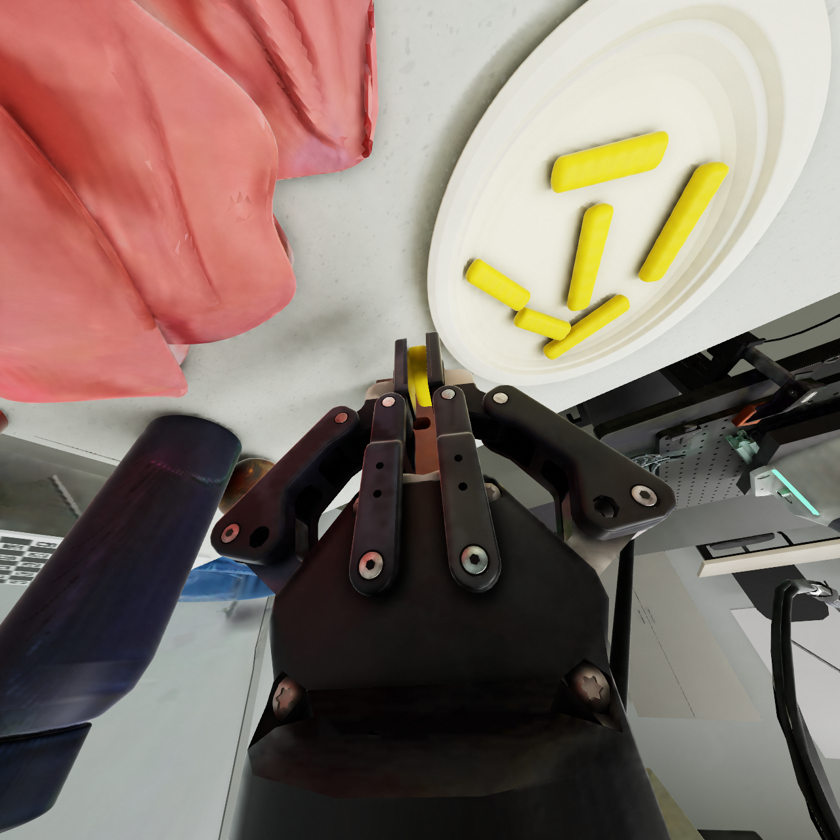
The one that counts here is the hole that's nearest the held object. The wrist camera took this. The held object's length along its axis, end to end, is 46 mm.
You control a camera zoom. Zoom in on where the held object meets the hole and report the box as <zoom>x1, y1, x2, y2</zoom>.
<zoom>360, 300, 500, 440</zoom>
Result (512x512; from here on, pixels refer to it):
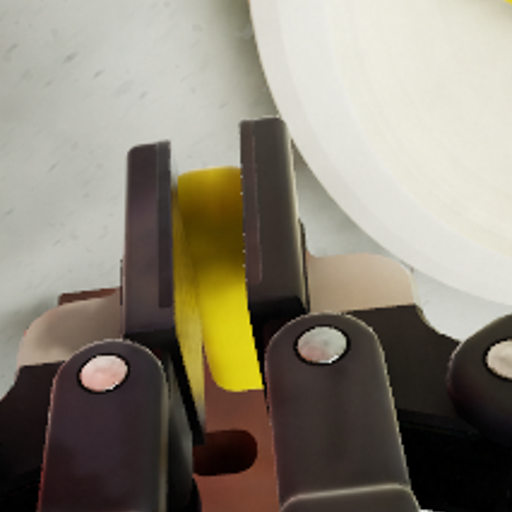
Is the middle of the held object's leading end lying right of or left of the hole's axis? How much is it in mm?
7.7 mm right
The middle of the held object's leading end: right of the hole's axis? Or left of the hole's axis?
right
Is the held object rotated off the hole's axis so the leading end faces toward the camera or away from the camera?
away
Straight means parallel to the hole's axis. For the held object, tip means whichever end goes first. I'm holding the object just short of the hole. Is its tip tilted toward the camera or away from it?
Away from the camera.
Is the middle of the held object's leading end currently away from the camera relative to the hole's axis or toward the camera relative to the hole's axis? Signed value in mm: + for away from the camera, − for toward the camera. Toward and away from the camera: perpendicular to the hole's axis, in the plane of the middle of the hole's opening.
+1.7
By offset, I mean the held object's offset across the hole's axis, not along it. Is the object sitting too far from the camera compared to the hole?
Yes
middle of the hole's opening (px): (221,452)
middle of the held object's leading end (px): (249,373)
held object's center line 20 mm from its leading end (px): (234,302)
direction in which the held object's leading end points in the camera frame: [0.14, 0.50, 0.86]
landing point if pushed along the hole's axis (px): (260,436)
